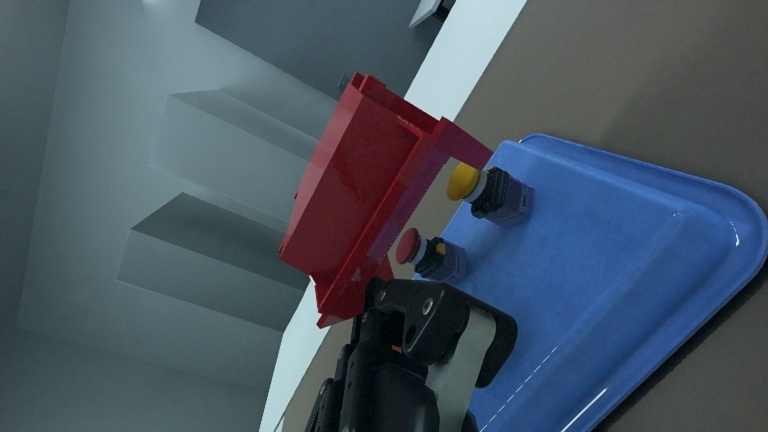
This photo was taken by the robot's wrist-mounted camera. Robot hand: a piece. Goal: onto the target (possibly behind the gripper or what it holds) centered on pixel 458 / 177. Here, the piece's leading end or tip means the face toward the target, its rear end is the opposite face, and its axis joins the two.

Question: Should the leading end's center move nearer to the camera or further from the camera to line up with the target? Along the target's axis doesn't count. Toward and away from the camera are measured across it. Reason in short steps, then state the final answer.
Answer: Leading end at (410, 193), target at (458, 177)
Gap along the axis ≈ 37.6 mm
Pushed straight on, it lands at (450, 212)
Its miss has a component of 9.6 px nearer to the camera
Scale that way ≈ 0.52 px/mm
Offset = 9.6 / 0.52 = 18.5 mm
So: Further
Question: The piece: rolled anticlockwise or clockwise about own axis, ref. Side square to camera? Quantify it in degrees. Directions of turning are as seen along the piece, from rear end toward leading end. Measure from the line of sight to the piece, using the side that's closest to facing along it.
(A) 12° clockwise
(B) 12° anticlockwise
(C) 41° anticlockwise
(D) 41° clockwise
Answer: A
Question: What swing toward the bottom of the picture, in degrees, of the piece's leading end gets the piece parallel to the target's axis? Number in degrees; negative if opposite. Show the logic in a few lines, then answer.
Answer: Leading end at (410, 193)
50 mm back along its center line: (353, 164)
If it were straight, that would be at (353, 164)
The difference has a component of 1.1 px toward the top of the picture
At about 1.37 px/mm, that's 1.1 / 1.37 = 0.8 mm
Its rear end leans asin(0.8 / 50) = 1° that way, so its leading end points toward the bottom of the picture
So: -1
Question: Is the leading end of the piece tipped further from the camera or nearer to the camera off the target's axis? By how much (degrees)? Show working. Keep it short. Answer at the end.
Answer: If it were straight, the piece would be seen about 72° from end-on
It's seen about 68° from end-on
Its rear end leans 72 - 68 = 4° nearer to the camera, so its leading end points further from the camera
So: Further, 4°
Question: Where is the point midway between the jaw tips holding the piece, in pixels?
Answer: (379, 295)
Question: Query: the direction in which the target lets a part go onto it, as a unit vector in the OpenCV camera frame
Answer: [0.87, 0.40, 0.27]
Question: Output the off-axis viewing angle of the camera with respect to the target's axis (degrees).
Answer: 65°
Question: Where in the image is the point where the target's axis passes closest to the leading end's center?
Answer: (421, 157)
